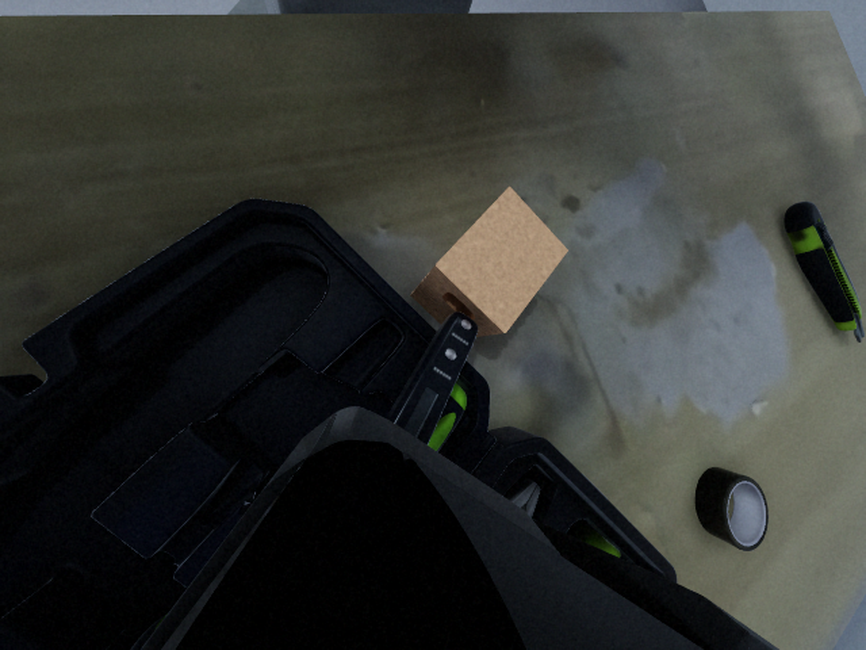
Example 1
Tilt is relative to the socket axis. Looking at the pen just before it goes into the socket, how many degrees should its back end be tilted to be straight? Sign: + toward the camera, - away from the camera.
-5°
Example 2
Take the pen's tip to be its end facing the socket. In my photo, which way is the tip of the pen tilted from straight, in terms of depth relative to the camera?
Away from the camera
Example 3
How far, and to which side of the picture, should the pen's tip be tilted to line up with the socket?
11° to the right
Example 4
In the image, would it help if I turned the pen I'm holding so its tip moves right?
Yes
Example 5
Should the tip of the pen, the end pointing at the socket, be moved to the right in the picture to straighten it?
Yes
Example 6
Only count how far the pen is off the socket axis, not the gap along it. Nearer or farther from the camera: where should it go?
farther
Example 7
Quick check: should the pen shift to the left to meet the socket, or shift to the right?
It should shift to the left.
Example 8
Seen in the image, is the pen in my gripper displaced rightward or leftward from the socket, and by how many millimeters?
Rightward, 5.5 mm
